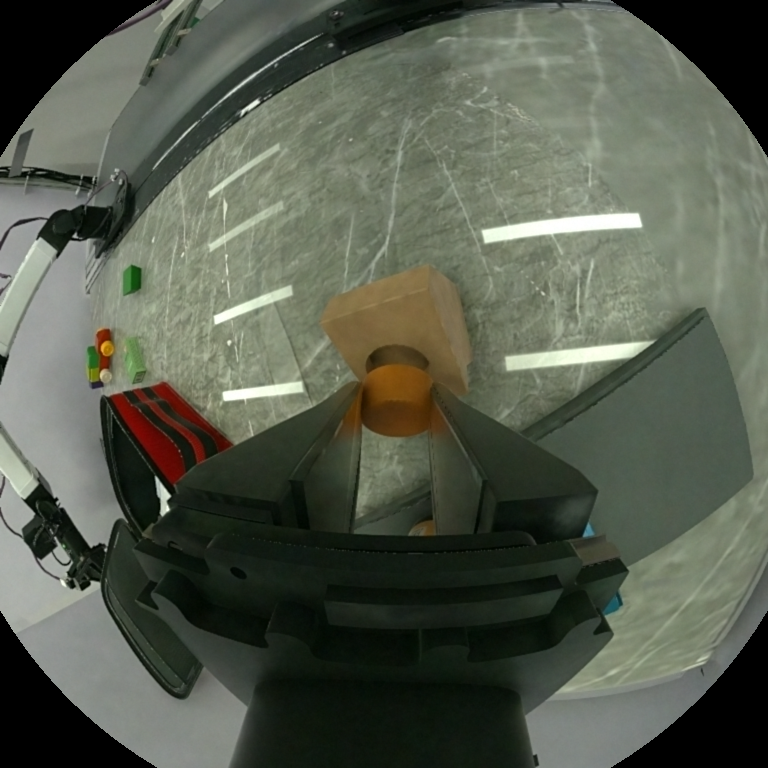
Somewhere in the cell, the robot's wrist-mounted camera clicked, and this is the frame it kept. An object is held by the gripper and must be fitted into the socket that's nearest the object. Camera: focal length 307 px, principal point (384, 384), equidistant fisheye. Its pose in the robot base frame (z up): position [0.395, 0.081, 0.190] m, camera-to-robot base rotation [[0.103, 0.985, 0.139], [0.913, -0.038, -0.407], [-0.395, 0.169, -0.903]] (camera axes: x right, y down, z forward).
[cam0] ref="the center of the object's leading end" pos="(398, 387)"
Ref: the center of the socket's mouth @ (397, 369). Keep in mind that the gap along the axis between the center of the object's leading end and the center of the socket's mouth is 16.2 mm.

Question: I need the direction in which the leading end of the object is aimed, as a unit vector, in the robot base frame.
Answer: [-0.70, -0.17, -0.70]
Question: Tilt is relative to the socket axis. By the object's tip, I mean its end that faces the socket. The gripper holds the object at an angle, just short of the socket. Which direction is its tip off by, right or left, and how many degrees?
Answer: Left, 5 degrees
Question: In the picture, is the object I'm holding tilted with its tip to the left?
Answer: Yes
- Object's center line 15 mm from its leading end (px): (397, 420)
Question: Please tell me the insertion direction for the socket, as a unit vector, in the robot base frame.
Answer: [-0.61, -0.13, -0.78]
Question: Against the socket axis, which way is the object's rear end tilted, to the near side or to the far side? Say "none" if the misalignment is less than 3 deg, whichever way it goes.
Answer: Far side
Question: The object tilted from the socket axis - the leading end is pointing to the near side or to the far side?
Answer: Near side
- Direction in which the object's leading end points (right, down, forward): [0.05, -0.80, 0.60]
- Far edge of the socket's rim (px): (395, 391)
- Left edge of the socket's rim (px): (365, 365)
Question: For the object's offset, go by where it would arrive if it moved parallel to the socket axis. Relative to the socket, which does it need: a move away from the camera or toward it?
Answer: away
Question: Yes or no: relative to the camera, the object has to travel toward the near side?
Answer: No
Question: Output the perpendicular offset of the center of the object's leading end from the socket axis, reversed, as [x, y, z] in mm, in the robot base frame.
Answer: [4.4, -3.4, -2.9]
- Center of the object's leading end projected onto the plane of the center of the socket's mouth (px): (401, 360)
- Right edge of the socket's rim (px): (430, 374)
